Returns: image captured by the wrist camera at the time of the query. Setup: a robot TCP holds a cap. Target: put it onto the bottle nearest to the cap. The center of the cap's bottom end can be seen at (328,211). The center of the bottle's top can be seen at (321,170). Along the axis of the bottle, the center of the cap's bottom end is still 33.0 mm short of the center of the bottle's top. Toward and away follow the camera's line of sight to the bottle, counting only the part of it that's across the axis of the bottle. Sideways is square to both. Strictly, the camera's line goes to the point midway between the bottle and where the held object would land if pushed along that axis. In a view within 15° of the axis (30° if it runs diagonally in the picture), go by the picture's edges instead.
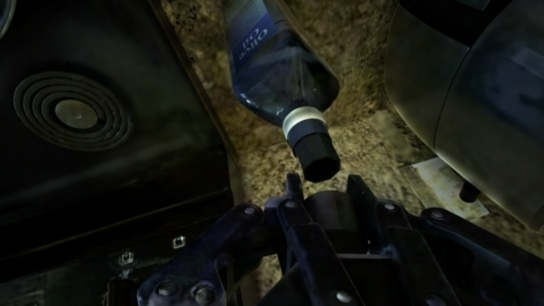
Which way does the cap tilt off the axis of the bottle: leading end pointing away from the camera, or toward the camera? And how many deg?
away, 14°
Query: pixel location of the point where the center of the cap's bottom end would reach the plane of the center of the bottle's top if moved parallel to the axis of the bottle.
(310,167)
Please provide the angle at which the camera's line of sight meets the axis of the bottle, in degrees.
53°
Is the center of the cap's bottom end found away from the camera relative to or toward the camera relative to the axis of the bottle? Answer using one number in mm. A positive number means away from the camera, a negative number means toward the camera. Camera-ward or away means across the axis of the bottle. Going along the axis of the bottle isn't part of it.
-7.0
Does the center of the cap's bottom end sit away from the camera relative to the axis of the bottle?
no
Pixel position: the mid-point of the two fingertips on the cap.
(322,187)
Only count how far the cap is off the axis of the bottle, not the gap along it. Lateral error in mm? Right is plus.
-5.8 mm
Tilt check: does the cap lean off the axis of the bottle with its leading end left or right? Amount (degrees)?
right, 8°
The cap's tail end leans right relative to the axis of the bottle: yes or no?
no
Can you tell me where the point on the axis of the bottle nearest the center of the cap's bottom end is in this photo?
(340,213)
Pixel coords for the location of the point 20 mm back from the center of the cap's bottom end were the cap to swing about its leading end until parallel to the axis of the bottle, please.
(341,244)
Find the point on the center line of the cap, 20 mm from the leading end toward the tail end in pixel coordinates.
(333,241)
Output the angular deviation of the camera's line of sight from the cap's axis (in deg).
48°
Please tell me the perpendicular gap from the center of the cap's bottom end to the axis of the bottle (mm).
9.1 mm
